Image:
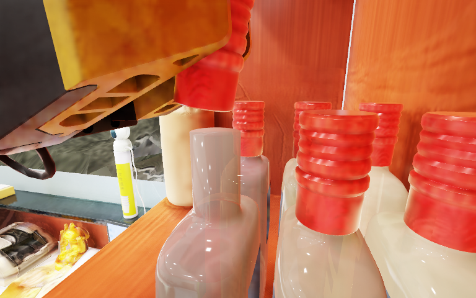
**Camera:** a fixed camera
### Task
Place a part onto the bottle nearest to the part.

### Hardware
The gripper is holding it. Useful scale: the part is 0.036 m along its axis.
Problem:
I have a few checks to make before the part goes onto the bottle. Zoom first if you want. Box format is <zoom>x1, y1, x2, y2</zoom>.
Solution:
<zoom>130, 20, 270, 160</zoom>
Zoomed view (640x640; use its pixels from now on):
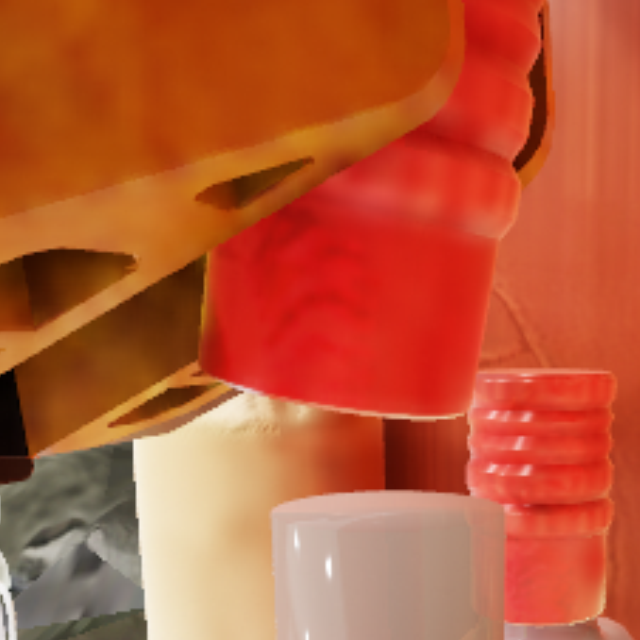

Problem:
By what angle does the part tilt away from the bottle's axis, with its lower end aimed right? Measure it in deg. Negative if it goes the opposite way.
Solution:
-10

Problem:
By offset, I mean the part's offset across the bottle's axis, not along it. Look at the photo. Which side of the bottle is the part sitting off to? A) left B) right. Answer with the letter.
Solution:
A

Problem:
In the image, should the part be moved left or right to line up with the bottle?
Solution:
Right

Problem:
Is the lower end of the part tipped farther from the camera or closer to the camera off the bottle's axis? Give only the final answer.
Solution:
Farther

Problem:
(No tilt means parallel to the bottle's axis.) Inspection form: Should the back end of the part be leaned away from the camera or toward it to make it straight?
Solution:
The back end should be leaned 5° away from the camera.

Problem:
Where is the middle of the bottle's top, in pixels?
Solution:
(389, 508)

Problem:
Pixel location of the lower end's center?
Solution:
(336, 391)

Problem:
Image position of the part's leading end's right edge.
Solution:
(469, 413)

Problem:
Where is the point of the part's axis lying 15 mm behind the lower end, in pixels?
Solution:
(363, 185)

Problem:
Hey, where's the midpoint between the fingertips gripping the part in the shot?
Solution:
(508, 16)

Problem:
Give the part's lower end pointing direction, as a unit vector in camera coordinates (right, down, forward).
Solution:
[-0.18, 0.94, 0.30]

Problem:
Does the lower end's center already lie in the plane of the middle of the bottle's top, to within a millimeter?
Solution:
No

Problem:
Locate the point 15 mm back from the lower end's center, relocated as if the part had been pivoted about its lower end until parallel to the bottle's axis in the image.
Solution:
(328, 183)

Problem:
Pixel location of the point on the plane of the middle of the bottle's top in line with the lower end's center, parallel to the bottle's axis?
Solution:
(341, 508)

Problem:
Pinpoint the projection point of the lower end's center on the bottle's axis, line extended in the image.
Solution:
(385, 391)
